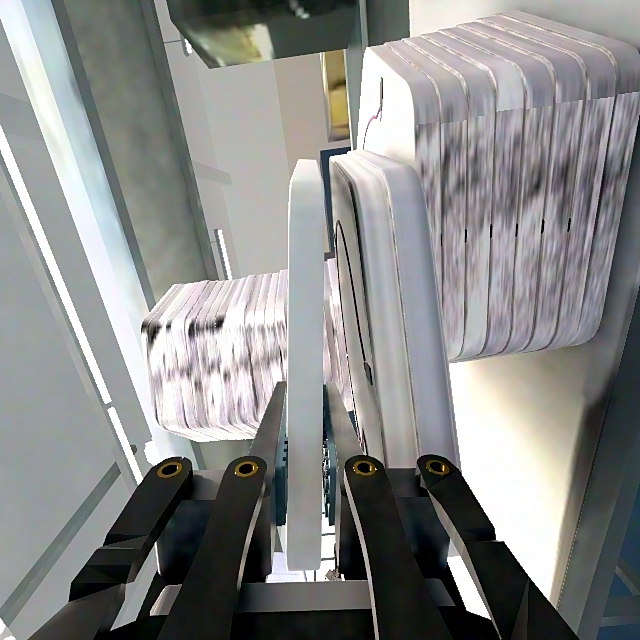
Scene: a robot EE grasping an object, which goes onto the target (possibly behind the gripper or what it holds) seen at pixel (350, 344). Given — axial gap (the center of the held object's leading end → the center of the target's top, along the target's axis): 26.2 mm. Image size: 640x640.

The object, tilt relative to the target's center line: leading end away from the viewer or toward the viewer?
Away
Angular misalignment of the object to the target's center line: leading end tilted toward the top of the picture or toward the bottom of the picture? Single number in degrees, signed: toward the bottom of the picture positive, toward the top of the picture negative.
7
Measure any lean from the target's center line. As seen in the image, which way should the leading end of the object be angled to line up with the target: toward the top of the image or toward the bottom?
top
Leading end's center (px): (314, 349)
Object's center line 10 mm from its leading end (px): (300, 349)
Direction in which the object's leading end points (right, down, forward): [1.00, 0.01, 0.04]
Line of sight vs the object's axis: 89°
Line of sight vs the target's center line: 87°
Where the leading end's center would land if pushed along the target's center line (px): (350, 345)
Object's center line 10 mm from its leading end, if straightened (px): (301, 350)
